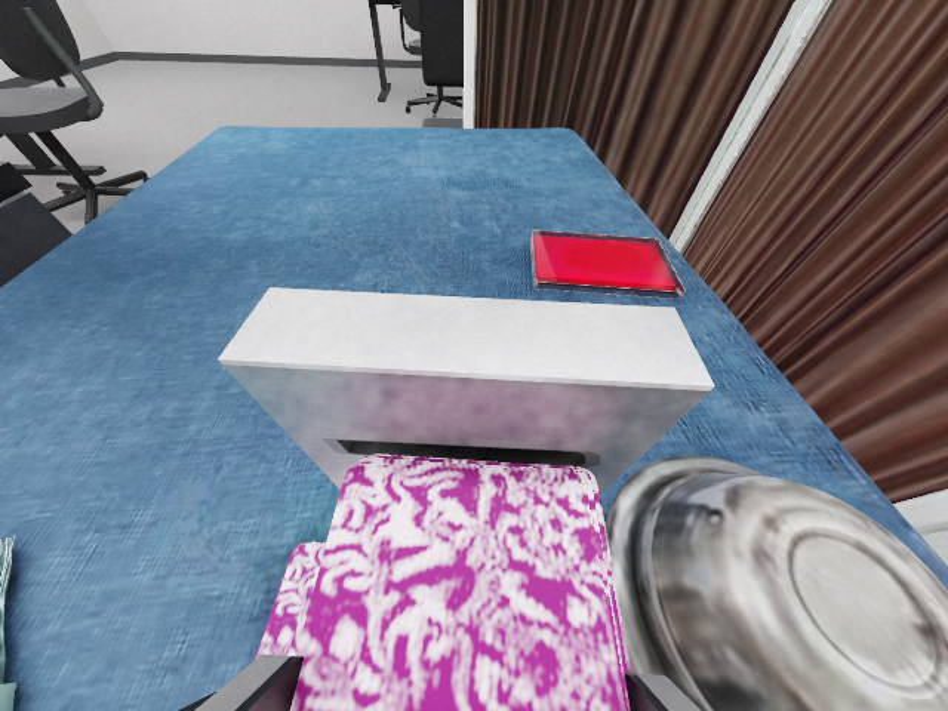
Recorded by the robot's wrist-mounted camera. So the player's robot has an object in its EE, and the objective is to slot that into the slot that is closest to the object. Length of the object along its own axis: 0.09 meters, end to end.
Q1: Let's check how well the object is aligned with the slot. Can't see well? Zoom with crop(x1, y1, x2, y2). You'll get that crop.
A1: crop(320, 251, 780, 711)
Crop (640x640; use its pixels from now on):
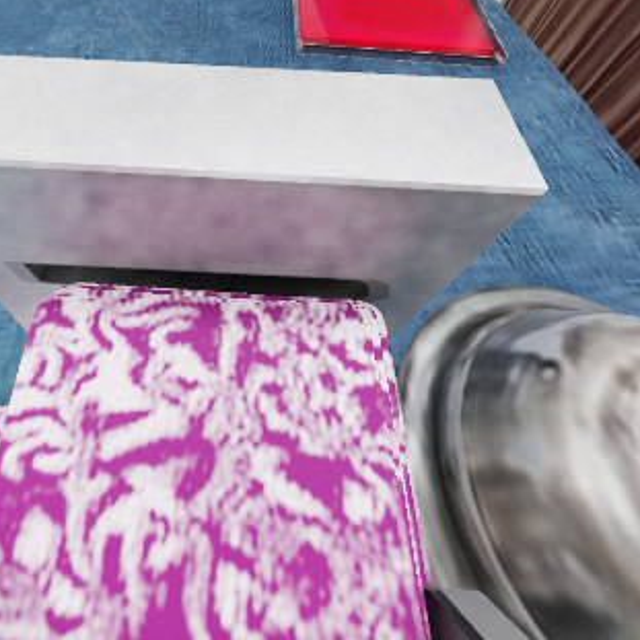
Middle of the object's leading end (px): (216, 293)
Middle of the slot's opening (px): (199, 281)
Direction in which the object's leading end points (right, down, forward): [0.05, -0.79, 0.61]
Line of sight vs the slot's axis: 67°
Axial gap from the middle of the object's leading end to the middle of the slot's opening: 2.1 mm
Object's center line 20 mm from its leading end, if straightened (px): (210, 420)
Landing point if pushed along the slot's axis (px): (217, 282)
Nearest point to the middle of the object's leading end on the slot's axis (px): (198, 292)

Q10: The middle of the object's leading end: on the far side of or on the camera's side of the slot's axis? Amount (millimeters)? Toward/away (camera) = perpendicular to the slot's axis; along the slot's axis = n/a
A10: 0.1 mm to the camera's side

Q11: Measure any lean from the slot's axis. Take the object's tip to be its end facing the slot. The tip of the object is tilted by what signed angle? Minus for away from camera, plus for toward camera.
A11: +2°

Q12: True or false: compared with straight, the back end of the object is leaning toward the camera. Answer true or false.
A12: false
